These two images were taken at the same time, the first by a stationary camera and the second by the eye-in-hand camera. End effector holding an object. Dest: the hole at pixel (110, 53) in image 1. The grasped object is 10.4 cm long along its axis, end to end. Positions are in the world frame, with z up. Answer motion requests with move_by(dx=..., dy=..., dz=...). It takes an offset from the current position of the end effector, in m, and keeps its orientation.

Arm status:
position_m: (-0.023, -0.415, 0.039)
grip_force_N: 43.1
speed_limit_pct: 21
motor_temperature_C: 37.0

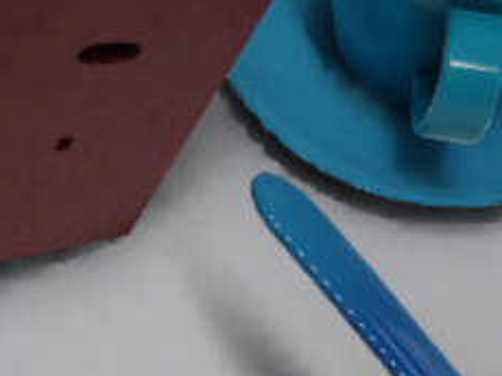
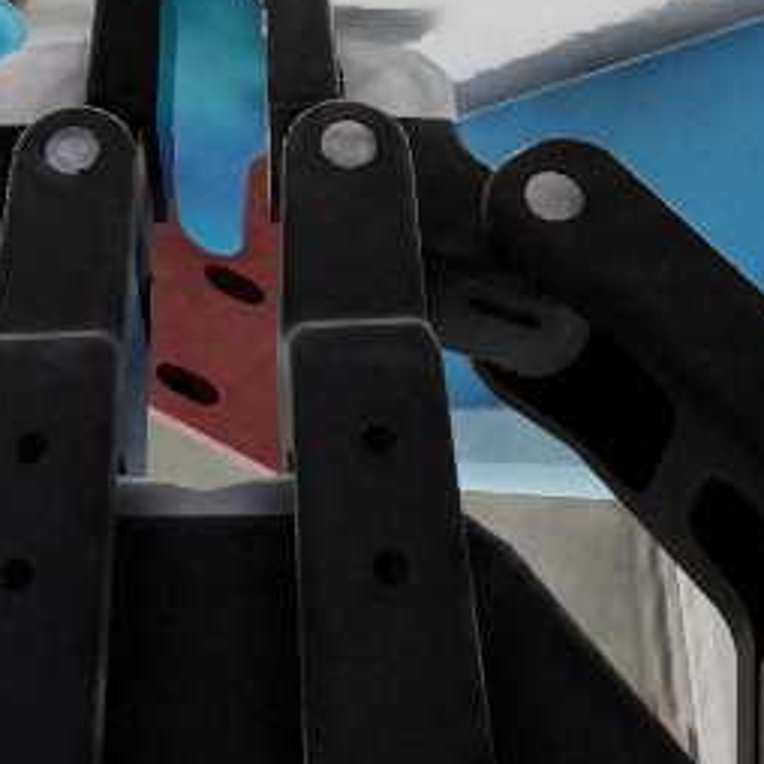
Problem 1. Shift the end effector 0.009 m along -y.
move_by(dx=0.000, dy=-0.009, dz=0.000)
